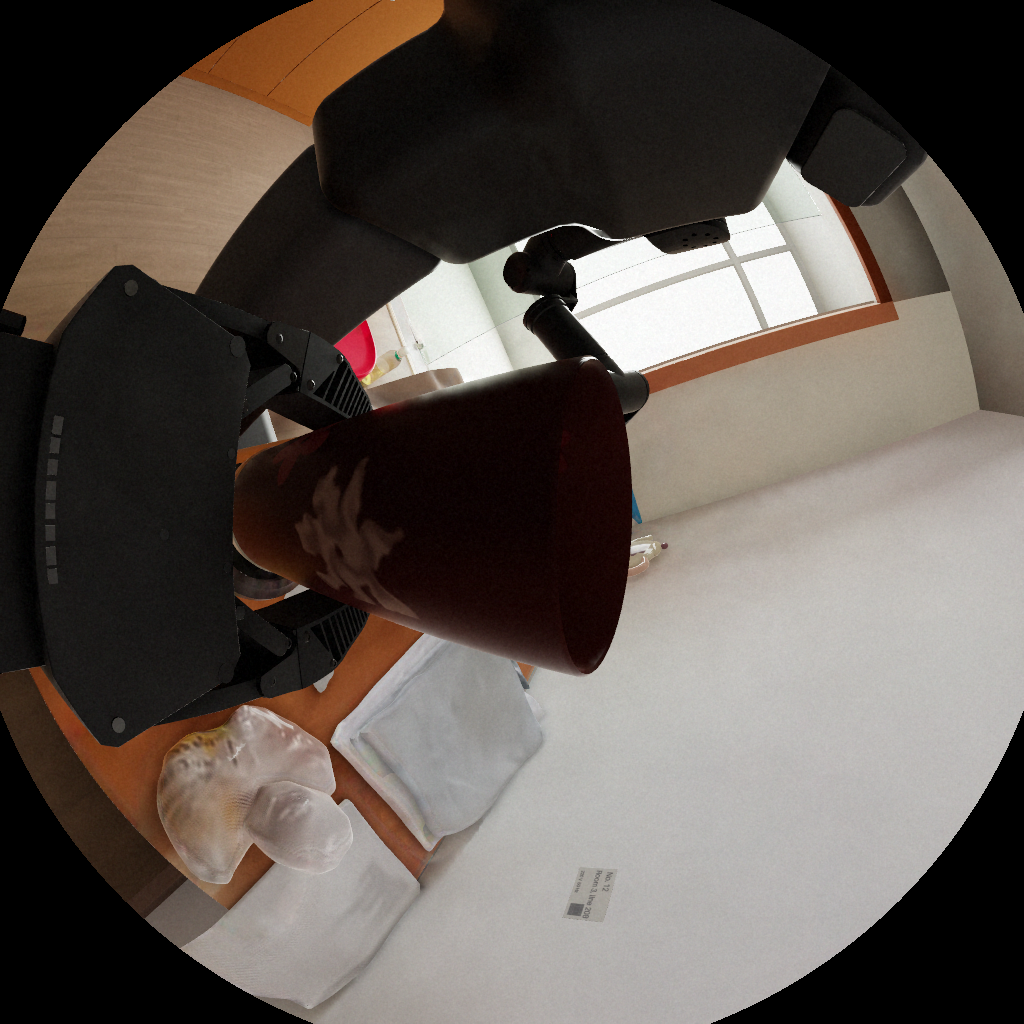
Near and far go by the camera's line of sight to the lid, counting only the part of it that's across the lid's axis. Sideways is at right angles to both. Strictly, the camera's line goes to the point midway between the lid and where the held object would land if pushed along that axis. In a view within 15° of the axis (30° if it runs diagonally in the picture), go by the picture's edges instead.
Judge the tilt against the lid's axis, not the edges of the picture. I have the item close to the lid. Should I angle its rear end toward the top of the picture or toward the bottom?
Top
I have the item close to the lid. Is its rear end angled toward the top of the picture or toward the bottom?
Bottom
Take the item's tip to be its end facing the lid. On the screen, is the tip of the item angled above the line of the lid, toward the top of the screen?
Yes
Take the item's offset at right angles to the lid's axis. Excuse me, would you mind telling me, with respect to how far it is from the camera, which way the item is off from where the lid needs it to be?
Too near the camera
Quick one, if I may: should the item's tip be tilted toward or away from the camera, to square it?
Toward
